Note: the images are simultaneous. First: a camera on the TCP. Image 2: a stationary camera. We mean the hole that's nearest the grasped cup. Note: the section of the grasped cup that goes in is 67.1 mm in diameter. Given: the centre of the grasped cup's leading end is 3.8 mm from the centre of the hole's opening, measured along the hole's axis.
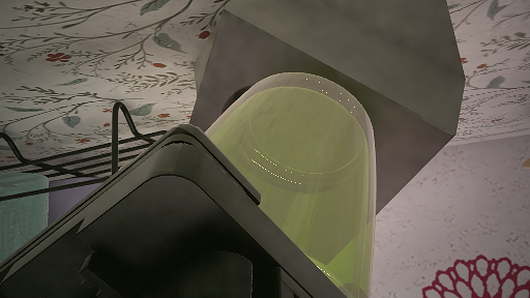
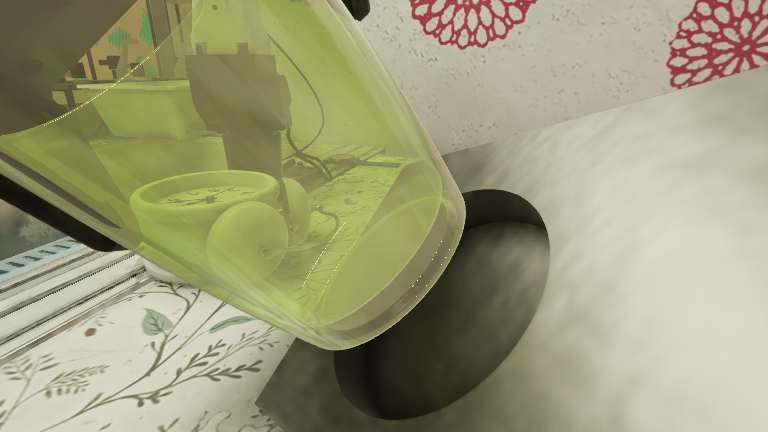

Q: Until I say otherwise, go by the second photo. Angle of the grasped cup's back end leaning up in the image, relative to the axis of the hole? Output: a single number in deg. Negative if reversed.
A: +1.3
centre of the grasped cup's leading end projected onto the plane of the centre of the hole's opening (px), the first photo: (307, 124)
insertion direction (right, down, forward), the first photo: [0.37, -0.66, 0.66]

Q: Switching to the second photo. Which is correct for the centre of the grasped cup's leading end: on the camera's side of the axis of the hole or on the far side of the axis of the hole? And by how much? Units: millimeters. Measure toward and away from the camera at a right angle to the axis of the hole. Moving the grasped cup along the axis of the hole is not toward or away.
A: far side, 19 mm

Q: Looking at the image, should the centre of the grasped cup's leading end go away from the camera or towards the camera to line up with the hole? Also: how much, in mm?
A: towards, 19 mm

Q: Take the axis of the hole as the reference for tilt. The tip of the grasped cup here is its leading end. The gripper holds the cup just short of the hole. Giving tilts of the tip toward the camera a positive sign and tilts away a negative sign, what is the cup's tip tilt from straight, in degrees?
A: +4.3°

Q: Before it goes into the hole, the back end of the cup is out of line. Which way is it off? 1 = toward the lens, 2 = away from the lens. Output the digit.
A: 2
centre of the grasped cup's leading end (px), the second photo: (385, 262)
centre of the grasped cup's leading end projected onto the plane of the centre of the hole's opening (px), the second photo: (393, 269)
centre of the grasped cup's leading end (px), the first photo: (304, 129)
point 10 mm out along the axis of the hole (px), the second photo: (402, 265)
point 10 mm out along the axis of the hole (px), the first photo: (277, 156)
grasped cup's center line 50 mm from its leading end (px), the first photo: (271, 210)
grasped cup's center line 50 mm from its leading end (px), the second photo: (258, 144)
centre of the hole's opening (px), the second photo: (425, 286)
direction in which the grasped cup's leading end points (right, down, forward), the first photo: [0.31, -0.64, 0.70]
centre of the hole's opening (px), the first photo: (285, 142)
